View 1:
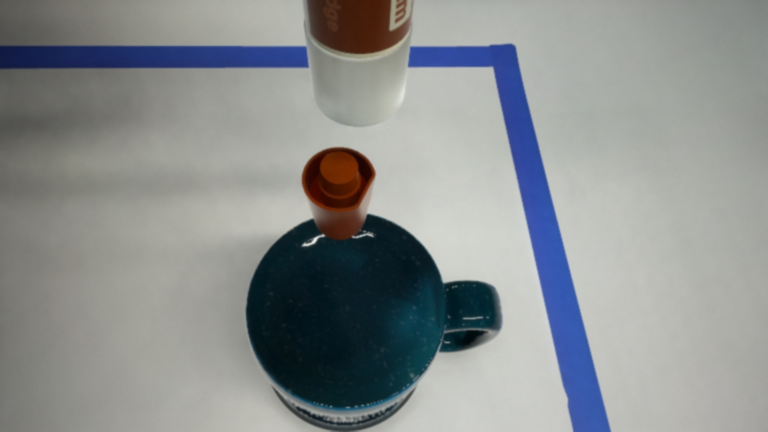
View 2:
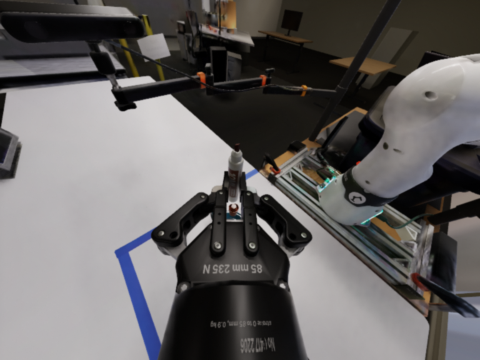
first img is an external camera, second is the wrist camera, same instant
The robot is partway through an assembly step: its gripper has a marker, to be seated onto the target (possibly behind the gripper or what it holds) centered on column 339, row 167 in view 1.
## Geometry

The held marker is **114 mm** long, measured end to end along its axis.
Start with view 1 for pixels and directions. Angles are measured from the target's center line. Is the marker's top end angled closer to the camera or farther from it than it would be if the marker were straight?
It's angled farther from the camera.
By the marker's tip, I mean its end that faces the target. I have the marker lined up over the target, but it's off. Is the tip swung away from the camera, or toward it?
Toward the camera.
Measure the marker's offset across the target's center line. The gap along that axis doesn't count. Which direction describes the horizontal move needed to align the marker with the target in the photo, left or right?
Left
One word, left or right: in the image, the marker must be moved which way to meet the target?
left
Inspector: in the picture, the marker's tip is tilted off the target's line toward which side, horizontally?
Right
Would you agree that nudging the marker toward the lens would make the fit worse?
No
